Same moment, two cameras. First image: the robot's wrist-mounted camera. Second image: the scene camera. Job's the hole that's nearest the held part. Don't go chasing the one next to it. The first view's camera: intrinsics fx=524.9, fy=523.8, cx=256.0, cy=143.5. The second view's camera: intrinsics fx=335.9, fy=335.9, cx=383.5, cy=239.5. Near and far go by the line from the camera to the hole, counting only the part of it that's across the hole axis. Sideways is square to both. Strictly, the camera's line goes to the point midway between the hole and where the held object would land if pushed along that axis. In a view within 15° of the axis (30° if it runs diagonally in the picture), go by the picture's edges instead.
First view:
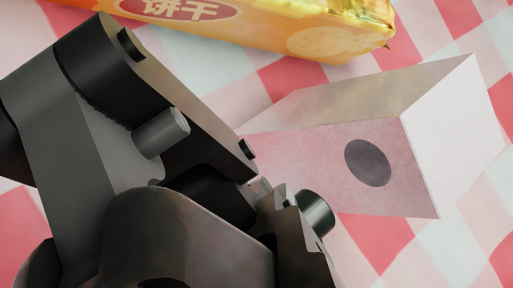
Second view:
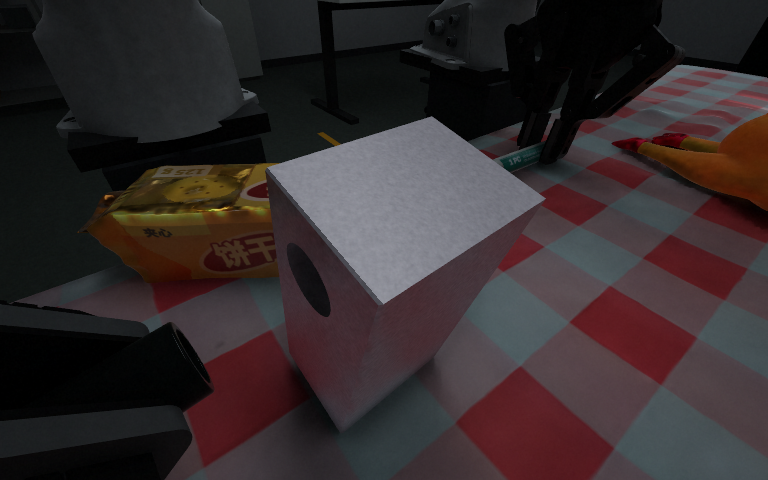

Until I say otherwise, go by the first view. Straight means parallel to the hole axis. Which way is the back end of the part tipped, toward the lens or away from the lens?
Away from the lens
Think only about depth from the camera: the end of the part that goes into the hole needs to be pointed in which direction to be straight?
Away from the camera
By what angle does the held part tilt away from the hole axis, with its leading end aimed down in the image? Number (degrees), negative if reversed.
0
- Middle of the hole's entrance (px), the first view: [366, 163]
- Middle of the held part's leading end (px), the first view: [316, 209]
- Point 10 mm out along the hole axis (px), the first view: [349, 178]
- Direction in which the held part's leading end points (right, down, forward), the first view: [0.70, -0.52, 0.48]
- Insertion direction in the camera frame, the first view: [0.68, -0.48, 0.55]
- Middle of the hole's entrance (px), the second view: [307, 280]
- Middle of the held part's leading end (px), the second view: [193, 355]
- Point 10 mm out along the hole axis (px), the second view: [266, 301]
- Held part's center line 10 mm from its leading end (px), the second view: [137, 390]
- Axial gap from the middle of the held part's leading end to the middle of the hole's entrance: 26.3 mm
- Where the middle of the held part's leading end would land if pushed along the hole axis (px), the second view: [311, 291]
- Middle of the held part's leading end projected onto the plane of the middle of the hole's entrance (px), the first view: [363, 167]
